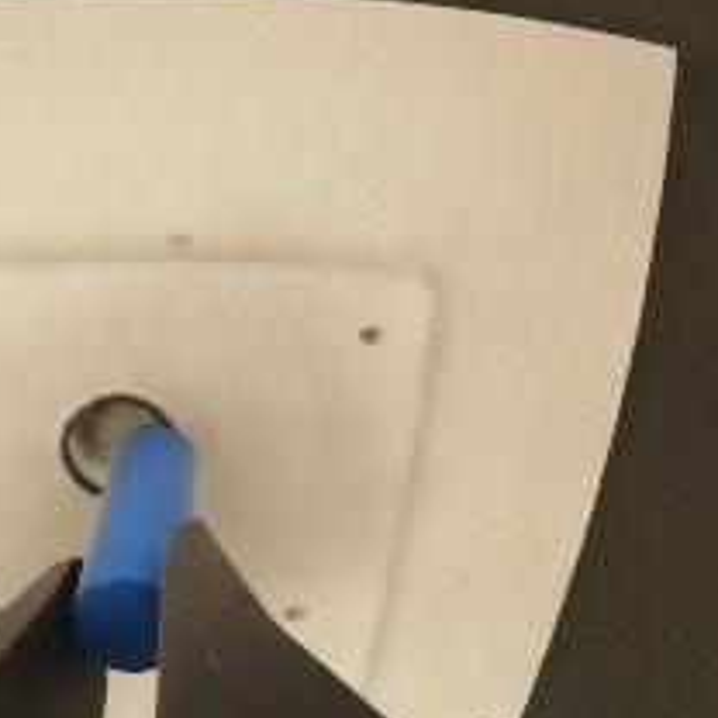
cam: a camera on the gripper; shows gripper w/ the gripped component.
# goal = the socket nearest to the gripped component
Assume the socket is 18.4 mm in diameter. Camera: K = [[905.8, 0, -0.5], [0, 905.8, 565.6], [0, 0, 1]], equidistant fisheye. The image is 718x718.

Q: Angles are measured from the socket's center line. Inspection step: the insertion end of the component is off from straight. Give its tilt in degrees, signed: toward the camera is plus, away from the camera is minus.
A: -3°
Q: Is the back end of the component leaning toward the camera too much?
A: Yes
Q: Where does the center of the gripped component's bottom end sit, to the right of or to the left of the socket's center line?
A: Right
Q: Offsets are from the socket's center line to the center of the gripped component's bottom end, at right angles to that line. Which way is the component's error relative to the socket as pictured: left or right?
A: Right
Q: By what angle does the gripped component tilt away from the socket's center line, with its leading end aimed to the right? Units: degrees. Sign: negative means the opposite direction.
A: 5
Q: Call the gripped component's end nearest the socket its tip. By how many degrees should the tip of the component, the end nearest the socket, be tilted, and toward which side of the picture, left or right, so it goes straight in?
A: 5° to the left
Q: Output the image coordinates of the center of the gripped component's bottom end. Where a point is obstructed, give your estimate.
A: [154, 464]
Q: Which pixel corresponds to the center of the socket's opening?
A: [120, 447]
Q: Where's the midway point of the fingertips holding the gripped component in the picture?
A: [146, 554]
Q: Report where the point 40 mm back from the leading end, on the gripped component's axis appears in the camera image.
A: [135, 589]
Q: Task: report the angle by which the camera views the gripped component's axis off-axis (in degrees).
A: 26°
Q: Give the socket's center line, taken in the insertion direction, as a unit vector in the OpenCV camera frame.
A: [0.13, -0.58, 0.81]
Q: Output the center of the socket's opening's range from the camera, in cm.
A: 16.7 cm
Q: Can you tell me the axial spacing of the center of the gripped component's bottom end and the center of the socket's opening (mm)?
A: 5.6 mm
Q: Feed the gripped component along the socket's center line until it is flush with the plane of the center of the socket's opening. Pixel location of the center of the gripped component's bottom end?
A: [154, 449]
